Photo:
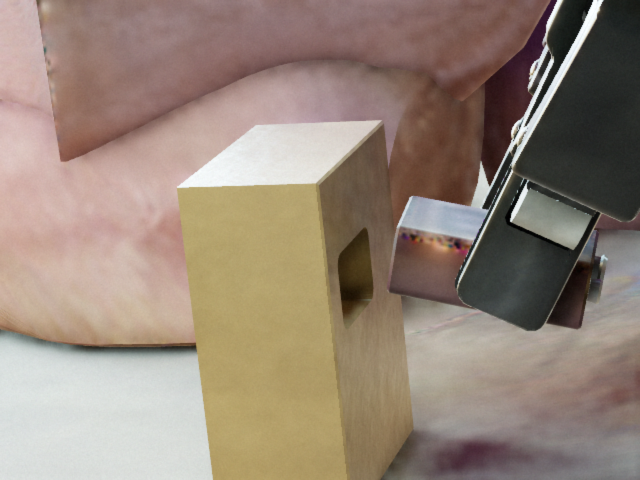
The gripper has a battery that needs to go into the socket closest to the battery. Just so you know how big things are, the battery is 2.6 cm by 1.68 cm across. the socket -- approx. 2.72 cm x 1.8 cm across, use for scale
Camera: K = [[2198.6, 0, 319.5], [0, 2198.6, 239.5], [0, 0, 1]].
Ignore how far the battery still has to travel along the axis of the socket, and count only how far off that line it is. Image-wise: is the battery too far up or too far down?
Too far up
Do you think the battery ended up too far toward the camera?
No
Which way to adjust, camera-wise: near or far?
Near.
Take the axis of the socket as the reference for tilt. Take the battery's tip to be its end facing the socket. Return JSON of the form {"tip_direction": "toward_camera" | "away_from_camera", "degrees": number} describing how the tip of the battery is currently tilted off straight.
{"tip_direction": "toward_camera", "degrees": 10}
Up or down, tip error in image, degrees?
Up 12°
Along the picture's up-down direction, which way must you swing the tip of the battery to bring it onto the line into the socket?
Downward
